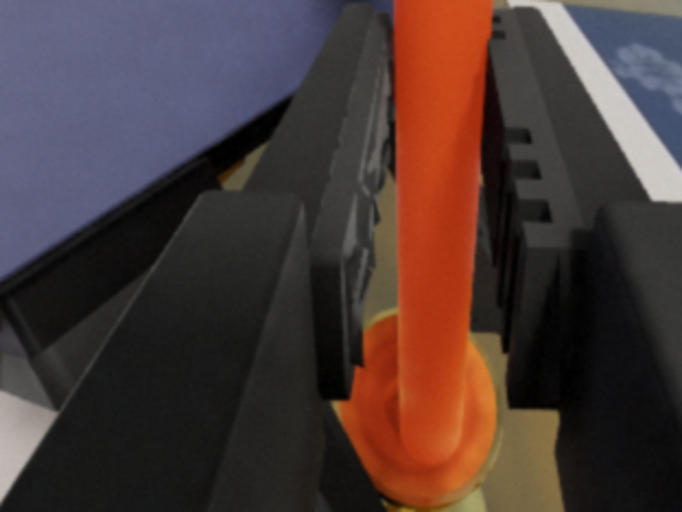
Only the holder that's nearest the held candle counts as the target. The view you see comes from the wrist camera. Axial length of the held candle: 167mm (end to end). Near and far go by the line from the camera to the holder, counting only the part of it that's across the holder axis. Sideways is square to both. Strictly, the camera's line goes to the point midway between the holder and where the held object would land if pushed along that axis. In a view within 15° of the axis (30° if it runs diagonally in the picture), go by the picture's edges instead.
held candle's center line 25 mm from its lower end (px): (432, 350)
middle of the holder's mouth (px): (419, 391)
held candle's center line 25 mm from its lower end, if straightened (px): (462, 355)
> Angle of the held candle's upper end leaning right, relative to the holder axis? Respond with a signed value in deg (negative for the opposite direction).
-10.9
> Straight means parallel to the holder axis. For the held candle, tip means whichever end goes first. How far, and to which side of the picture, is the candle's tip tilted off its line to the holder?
10.9° to the right
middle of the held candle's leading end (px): (430, 429)
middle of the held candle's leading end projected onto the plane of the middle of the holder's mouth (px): (429, 431)
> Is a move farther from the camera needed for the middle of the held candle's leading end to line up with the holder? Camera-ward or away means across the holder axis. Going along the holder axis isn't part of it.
yes
